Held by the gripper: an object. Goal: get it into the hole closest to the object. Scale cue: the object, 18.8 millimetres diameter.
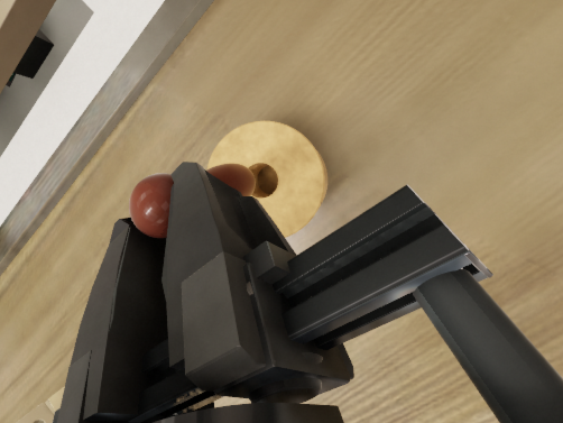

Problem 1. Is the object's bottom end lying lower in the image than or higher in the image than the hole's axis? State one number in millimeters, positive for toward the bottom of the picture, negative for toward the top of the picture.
+0.4
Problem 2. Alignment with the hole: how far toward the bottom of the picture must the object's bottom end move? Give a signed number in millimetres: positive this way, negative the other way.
-0.4
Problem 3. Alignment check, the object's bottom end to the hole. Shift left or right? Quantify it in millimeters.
right, 1.7 mm
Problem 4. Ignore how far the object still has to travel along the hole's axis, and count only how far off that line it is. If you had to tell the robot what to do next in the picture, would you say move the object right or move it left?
I'd say move it right.
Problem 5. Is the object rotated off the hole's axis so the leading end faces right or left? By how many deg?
right, 3 degrees
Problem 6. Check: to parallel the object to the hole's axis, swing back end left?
no
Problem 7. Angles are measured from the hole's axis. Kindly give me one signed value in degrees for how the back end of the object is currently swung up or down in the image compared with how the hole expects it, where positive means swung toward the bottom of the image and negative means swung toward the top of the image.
+5°
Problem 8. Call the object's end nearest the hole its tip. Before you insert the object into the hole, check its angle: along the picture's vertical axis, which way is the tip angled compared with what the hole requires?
Up
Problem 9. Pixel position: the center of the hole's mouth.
[260, 180]
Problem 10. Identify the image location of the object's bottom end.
[239, 182]
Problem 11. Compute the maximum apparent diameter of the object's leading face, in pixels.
36 px
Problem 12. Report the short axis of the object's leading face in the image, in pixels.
33 px
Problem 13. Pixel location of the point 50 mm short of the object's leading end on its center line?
[185, 198]
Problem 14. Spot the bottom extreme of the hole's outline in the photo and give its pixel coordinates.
[260, 198]
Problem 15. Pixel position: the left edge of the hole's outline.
[243, 180]
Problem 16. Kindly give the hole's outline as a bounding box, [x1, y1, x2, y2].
[243, 162, 278, 198]
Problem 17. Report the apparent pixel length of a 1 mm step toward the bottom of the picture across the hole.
1.7
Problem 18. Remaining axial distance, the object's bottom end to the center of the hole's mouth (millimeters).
Can't tell exactly from nearly end-on: about 23 to 42 mm. A look from the side would help.
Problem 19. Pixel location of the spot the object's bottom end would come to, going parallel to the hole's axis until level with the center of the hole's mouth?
[257, 181]
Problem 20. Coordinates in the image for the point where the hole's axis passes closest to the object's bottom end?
[242, 181]
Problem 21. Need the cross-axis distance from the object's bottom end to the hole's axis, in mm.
1.7 mm
